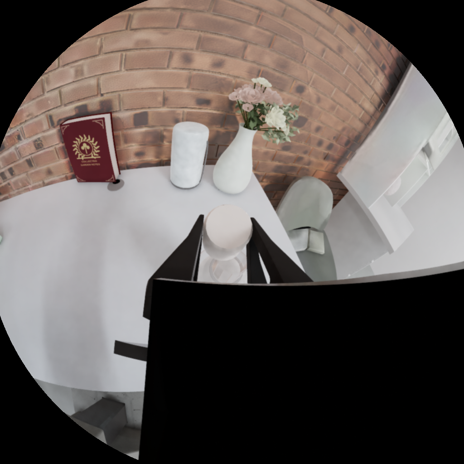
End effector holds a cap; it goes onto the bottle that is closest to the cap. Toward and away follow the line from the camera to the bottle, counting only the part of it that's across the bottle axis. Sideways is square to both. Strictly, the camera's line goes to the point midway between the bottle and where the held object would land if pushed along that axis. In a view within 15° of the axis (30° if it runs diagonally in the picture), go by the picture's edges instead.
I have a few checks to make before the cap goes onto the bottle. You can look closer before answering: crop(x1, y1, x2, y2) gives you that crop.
crop(160, 180, 270, 290)
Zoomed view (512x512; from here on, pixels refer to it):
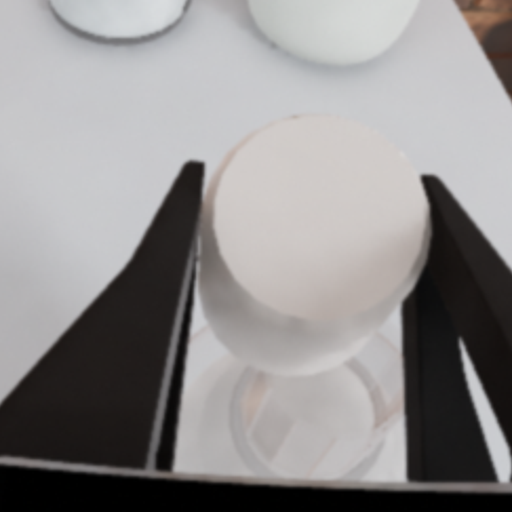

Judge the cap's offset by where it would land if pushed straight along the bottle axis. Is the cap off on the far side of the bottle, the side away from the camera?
Yes

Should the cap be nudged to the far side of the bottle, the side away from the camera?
No
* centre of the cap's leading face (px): (296, 275)
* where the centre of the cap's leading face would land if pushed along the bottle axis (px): (278, 317)
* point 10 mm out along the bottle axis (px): (355, 342)
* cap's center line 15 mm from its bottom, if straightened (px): (315, 229)
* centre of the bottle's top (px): (341, 364)

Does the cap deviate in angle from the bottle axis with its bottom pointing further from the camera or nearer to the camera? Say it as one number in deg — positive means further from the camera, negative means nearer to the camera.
+14.3

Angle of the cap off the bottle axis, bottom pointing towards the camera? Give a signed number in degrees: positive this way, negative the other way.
-14.3
